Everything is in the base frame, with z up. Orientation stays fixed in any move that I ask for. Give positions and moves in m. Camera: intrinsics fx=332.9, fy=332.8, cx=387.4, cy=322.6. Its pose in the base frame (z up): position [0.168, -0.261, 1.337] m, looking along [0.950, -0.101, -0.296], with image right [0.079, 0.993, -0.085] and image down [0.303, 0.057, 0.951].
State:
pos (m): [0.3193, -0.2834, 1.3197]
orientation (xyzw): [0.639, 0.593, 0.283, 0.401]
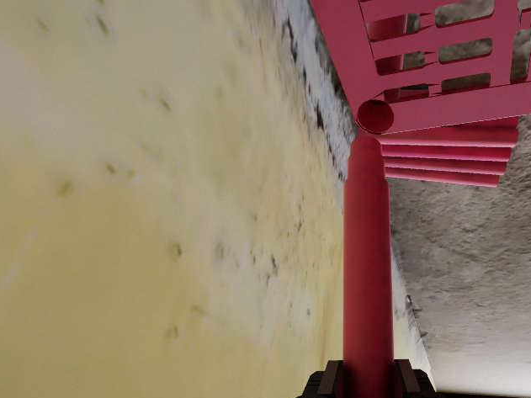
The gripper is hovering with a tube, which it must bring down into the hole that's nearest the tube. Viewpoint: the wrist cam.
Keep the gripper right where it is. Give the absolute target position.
[0.3193, -0.2834, 1.3197]
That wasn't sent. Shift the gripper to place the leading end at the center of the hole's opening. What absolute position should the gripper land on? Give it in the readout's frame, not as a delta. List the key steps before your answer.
Now at [0.3193, -0.2834, 1.3197]
Move by [0.0001, 0.0033, -0.0234]
x: 0.3193 + 0.0001 = 0.3194
y: -0.2834 + 0.0033 = -0.2801
z: 1.3197 - 0.0234 = 1.2963
So: [0.3194, -0.2801, 1.2963]
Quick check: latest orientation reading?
[0.639, 0.593, 0.283, 0.401]
